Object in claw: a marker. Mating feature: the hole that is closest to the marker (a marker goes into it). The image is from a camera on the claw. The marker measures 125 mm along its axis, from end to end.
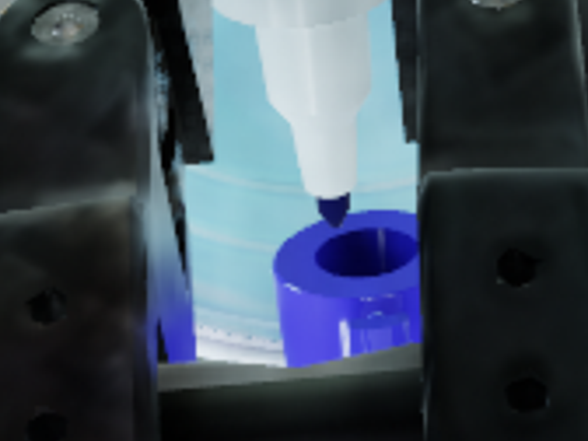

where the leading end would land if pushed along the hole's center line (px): (341, 283)
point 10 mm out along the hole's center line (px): (359, 187)
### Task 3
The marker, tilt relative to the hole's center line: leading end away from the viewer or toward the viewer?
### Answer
away
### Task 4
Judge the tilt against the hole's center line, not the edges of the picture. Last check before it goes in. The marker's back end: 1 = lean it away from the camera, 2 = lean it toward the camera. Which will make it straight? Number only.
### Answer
1
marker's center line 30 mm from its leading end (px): (313, 38)
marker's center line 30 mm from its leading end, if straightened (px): (313, 7)
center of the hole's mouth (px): (366, 253)
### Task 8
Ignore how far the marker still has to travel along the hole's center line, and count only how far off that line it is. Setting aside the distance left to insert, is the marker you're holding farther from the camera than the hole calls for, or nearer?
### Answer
Nearer
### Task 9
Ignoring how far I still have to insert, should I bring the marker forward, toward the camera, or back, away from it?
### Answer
I should bring it back.
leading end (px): (336, 227)
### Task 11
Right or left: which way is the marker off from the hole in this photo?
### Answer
It's off to the left.
